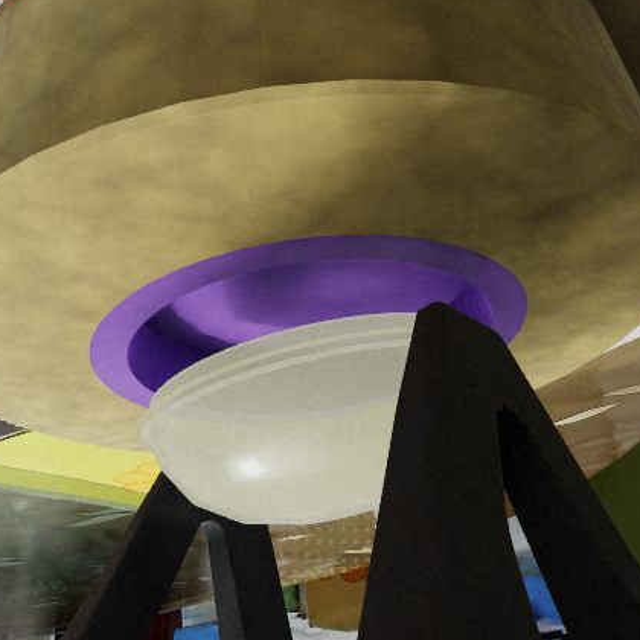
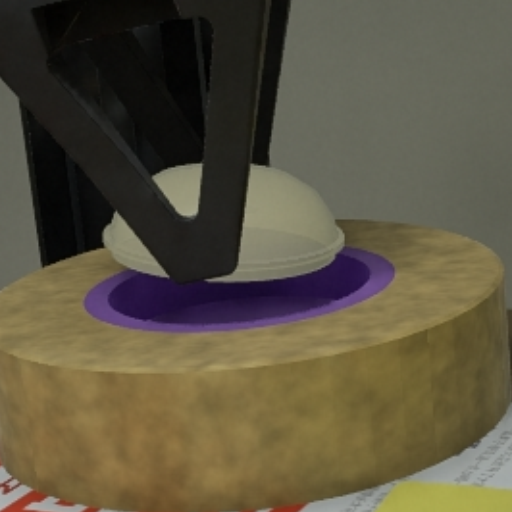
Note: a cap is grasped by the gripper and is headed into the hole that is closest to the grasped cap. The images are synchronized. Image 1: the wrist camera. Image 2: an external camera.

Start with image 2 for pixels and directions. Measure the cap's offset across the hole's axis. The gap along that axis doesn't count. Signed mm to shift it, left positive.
-3 mm

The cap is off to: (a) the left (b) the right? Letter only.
a

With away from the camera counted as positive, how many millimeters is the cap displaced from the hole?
4 mm

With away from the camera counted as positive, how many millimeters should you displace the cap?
-4 mm

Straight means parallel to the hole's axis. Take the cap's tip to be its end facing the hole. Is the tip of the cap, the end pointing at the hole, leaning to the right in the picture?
No

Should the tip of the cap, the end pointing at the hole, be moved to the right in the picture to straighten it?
Yes

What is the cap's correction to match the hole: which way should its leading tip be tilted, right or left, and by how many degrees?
Right, 7 degrees
